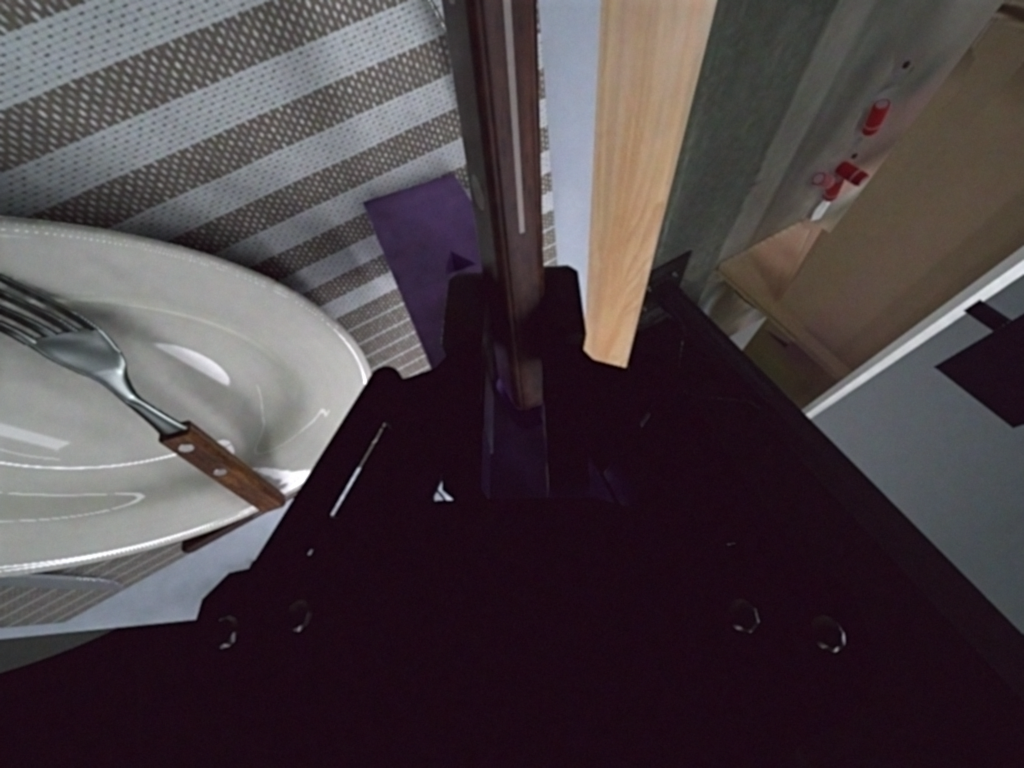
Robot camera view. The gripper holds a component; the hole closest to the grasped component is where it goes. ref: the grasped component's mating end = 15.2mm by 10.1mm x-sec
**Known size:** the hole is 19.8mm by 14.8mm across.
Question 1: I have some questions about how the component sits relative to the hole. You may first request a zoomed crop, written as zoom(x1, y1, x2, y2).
zoom(410, 220, 670, 480)
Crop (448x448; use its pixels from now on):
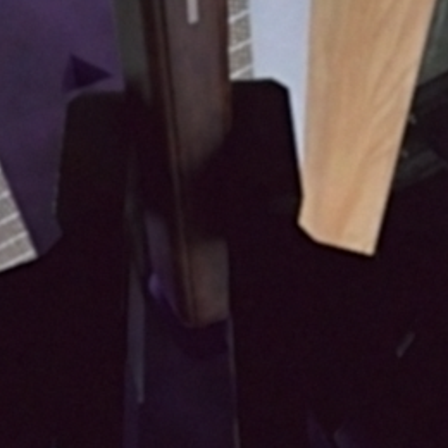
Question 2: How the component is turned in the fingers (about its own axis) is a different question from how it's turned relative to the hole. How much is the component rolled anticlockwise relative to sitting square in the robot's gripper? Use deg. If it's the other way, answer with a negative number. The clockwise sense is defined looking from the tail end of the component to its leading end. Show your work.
Across its leading end, its midline runs from [171, 306] to [217, 287]
Square in the fingers, that would run from [169, 297] to [219, 295]
So it's rolled about 24° anticlockwise
=> 24
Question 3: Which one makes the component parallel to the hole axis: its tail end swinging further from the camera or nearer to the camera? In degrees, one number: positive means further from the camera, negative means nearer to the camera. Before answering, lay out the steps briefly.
Leading end at [194, 296]
30 mm back along its center line: [182, 162]
If it were straight, that would be at [189, 187]
The difference has a component of 26.7 px further from the camera
At about 6.03 px/mm, that's 26.7 / 6.03 = 4.4 mm
Its tail end leans asin(4.4 / 30) = 8° that way, so its leading end points nearer to the camera
=> -8
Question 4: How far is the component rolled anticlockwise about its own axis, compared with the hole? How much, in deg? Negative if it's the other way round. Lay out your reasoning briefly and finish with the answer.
Across its leading end, its midline runs from [171, 306] to [217, 287]
Matched to the hole, that would run from [171, 306] to [217, 287]
So it's rolled about 0°
=> 0
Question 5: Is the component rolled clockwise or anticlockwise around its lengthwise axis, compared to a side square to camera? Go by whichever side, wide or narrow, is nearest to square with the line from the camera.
Anticlockwise
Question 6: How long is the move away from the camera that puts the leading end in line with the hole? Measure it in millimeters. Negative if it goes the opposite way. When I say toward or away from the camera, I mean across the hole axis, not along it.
0.3
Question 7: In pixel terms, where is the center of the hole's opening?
[203, 301]
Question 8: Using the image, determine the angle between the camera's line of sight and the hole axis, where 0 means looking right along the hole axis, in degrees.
28
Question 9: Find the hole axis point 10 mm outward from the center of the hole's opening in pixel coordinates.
[203, 272]
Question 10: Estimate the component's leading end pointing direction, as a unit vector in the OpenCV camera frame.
[0.07, 0.61, 0.79]
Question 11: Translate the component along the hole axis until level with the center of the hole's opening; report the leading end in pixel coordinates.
[194, 303]
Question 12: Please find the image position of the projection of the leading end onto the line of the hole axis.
[203, 294]
